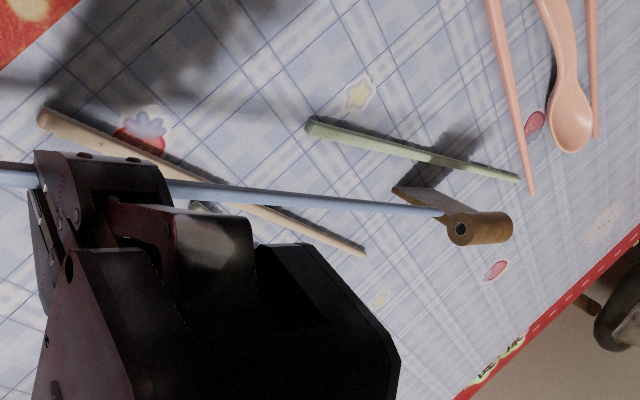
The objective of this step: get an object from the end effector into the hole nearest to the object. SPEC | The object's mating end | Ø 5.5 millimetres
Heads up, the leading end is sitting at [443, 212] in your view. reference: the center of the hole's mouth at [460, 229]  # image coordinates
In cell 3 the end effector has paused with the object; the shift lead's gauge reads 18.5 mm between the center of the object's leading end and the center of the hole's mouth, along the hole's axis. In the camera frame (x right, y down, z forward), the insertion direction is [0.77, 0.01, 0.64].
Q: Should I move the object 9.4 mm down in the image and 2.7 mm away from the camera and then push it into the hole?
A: Not yet. Tilt the object's rear end 4° down in the image and 4° towards the camera, pivoting on its leading end. Then make that move, and guide it straight in.
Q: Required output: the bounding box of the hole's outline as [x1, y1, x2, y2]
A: [455, 222, 465, 235]
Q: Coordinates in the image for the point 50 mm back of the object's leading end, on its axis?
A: [376, 206]
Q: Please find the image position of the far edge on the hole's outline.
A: [455, 229]
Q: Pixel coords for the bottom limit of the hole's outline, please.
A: [460, 235]
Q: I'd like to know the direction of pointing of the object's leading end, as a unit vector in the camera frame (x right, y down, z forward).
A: [0.81, 0.07, 0.59]
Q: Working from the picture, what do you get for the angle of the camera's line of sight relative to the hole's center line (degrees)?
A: 36°
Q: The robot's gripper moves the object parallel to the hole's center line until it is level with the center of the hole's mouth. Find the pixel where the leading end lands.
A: [463, 212]
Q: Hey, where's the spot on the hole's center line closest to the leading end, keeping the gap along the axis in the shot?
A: [440, 230]
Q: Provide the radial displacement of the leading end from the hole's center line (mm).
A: 9.8 mm
